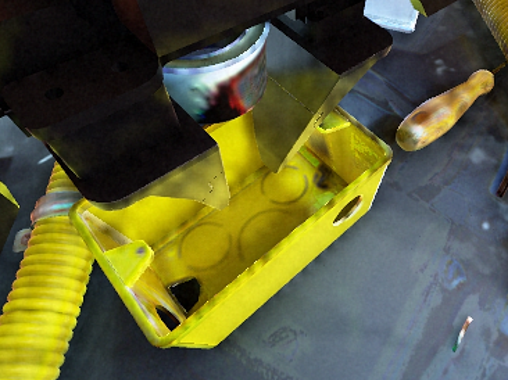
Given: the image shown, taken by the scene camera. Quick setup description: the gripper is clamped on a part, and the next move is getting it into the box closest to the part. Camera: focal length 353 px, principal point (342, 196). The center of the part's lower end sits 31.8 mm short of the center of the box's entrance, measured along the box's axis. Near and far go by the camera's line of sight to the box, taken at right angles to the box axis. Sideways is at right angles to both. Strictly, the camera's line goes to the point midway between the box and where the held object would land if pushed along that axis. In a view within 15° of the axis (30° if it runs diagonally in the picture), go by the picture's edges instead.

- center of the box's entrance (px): (242, 178)
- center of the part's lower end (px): (211, 79)
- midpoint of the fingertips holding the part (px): (243, 186)
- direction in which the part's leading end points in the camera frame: [-0.04, 0.46, 0.89]
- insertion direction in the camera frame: [-0.03, 0.51, 0.86]
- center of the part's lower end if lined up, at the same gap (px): (220, 122)
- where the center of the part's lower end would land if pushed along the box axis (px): (233, 139)
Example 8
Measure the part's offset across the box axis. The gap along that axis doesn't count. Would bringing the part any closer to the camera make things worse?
No
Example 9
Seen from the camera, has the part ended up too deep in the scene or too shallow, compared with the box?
Too deep
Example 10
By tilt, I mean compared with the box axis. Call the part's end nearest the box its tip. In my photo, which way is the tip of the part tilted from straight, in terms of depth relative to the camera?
Away from the camera
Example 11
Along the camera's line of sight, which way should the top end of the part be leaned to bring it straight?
Away from the camera
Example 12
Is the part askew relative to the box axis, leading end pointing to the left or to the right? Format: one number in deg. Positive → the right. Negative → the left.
1
